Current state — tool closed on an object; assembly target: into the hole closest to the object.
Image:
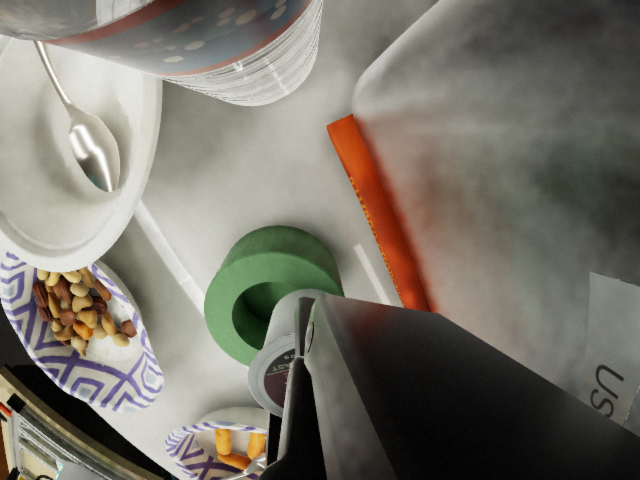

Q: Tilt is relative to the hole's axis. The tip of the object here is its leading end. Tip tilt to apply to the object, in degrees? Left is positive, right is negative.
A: -2°
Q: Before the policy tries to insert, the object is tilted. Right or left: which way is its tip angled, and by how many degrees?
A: Left, 2 degrees
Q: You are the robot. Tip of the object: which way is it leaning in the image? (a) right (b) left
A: b
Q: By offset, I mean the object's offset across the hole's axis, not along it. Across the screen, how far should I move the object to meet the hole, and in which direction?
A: 17 mm to the left
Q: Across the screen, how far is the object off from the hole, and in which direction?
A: 17 mm to the right
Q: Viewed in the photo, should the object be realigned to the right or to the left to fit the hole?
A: Left
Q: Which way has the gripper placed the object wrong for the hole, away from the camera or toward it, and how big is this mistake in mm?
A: Toward the camera, 2 mm.
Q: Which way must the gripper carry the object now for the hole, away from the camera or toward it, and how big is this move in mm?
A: Away from the camera, 2 mm.
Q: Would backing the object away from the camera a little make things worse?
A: No
